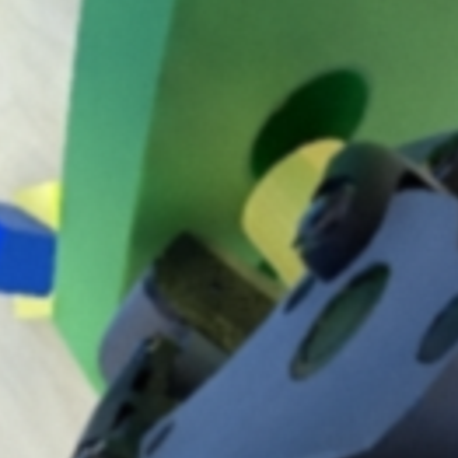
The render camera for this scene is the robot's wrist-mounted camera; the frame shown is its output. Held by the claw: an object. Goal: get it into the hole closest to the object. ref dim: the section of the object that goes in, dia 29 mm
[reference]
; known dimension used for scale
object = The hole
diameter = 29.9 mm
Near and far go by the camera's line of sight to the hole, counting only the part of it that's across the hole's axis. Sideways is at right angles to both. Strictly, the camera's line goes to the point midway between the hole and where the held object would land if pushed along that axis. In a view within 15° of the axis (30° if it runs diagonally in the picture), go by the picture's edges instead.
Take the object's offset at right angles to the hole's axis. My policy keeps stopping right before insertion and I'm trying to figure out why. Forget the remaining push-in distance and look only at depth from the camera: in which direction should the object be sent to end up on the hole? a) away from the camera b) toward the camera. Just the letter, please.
b

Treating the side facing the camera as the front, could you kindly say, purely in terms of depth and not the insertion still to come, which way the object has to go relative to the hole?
Toward the front

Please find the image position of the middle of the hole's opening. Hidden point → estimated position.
(310, 130)

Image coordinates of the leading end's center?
(298, 191)

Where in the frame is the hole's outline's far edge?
(332, 157)

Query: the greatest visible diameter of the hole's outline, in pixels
149 px

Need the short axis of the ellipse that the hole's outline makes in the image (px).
74 px

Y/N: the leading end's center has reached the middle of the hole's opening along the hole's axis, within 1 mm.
Yes

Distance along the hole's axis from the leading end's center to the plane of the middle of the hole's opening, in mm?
1 mm
